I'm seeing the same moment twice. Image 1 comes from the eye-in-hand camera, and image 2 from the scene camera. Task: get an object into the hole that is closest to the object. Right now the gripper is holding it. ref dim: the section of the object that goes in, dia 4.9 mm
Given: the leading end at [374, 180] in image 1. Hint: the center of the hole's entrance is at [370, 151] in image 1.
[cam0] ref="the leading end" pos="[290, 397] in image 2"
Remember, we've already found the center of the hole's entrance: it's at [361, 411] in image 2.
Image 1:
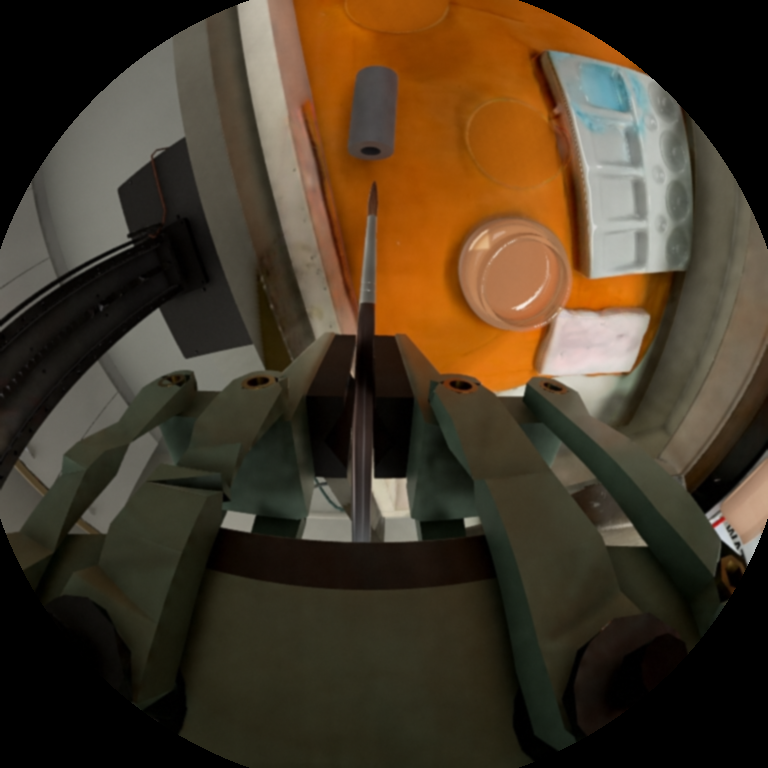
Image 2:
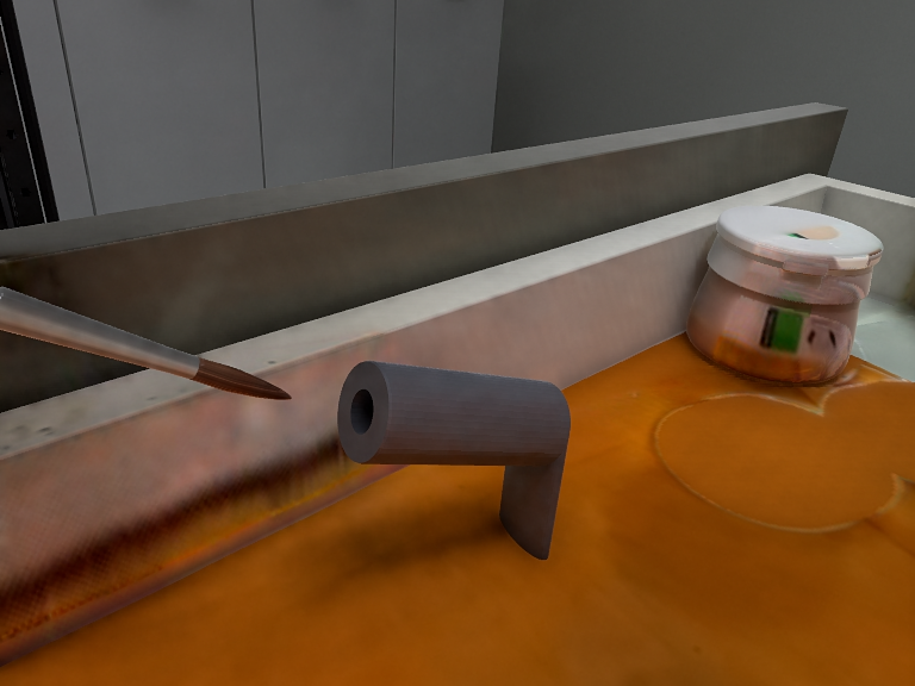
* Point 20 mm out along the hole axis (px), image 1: [367, 189]
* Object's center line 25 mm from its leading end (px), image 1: [371, 231]
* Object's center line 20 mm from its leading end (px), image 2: [185, 365]
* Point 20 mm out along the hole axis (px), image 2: [264, 405]
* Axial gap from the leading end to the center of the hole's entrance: 17 mm
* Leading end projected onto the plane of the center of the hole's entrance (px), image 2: [373, 403]
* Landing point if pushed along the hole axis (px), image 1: [376, 147]
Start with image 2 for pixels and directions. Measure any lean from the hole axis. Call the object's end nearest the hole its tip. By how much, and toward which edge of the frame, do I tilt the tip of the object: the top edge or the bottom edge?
11° toward the top edge
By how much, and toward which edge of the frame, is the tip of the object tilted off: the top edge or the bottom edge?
11° toward the bottom edge
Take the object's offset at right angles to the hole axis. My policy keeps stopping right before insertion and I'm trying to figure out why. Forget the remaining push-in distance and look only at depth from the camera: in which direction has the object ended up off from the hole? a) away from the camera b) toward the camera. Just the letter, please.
b
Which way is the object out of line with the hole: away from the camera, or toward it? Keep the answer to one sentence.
It is out of line toward the camera.
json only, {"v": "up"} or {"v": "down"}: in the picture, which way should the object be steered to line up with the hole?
{"v": "down"}
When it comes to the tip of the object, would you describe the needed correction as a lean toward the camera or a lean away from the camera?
Toward
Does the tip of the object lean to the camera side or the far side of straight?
It leans to the far side, by 7°.
